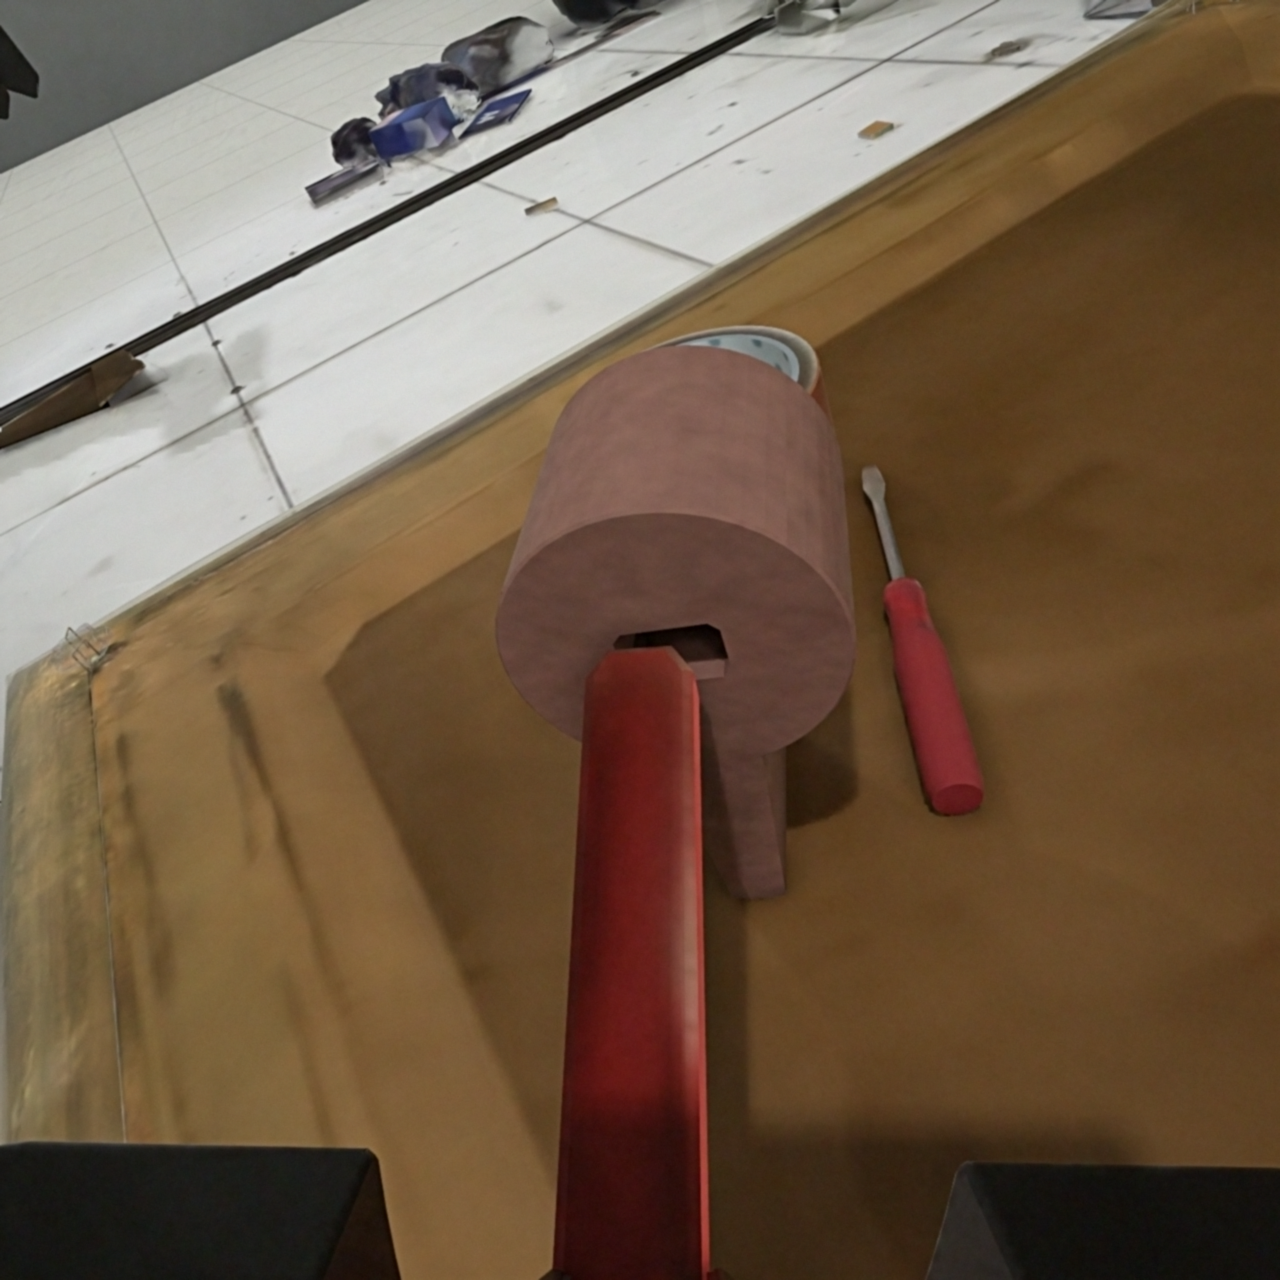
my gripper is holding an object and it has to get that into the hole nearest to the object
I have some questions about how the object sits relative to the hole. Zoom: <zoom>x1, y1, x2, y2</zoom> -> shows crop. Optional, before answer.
<zoom>250, 500, 880, 1130</zoom>
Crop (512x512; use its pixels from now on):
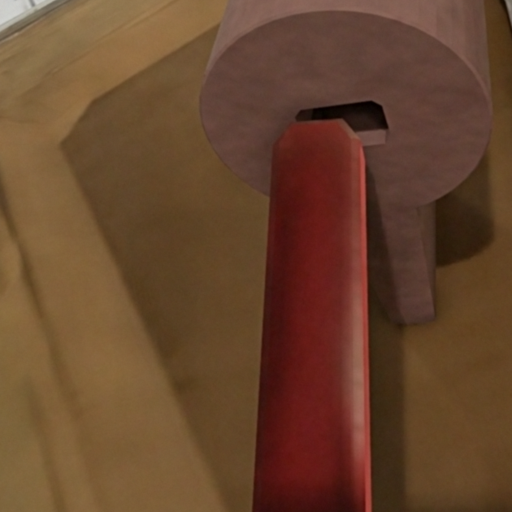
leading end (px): [320, 131]
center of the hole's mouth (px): [343, 126]
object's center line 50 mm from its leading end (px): [314, 335]
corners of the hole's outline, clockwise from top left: [292, 111], [380, 99], [393, 142], [309, 152]
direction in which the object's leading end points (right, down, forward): [0.03, -0.84, 0.55]
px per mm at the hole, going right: 4.1
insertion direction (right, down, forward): [0.11, -0.69, 0.71]
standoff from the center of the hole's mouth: 2.2 mm
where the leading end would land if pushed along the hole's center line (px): [320, 124]
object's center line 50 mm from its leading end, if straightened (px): [293, 310]
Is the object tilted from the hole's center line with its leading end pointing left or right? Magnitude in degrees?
left, 5.4 deg
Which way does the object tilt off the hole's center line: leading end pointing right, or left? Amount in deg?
left, 5.4 deg
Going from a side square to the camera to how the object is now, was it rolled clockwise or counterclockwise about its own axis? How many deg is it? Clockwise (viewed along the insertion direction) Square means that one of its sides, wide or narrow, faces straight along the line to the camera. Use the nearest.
counterclockwise, 9.8 deg
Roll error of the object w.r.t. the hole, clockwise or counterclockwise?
clockwise
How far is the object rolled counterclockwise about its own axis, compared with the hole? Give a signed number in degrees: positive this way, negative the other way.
-7.7
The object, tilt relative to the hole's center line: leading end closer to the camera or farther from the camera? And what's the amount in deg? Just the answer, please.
closer, 12.5 deg
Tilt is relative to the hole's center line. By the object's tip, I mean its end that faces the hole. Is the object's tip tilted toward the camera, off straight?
Yes.
